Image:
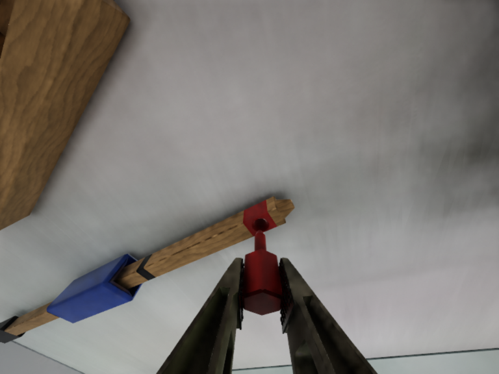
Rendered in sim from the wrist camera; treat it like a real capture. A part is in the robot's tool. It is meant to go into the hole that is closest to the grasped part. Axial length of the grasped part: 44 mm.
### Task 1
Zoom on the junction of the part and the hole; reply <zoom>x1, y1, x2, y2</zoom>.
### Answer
<zoom>200, 180, 300, 280</zoom>
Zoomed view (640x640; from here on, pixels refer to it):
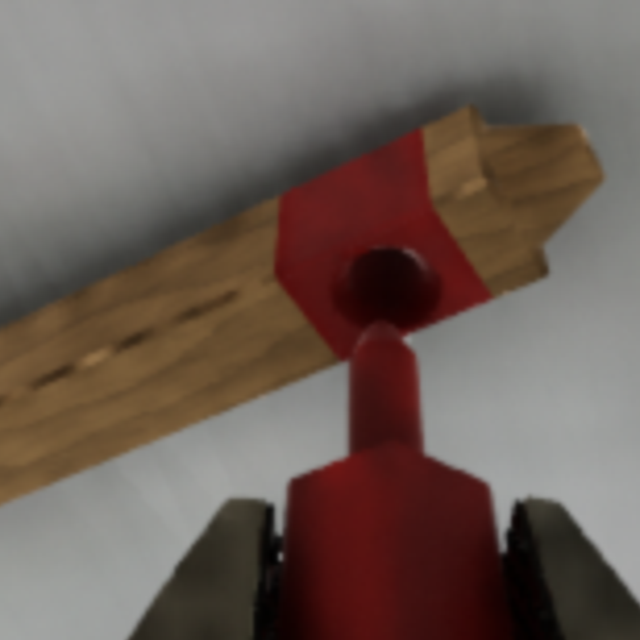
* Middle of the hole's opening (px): (385, 289)
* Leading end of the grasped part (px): (381, 331)
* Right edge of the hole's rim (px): (437, 287)
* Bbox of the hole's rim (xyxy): [335, 249, 436, 327]
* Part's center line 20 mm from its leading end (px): (387, 493)
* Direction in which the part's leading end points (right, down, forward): [0.03, -0.46, 0.89]
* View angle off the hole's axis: 42 degrees
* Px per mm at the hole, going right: 8.9
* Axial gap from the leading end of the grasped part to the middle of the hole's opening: 0.98 cm
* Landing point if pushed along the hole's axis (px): (378, 268)
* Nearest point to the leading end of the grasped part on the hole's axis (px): (389, 353)

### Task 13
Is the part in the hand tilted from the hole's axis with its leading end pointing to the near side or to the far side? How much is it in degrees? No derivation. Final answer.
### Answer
1 degree to the far side

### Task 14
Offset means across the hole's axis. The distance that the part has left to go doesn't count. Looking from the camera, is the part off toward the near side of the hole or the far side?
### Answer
Near side

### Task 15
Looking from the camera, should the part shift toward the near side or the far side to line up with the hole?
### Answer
Far side
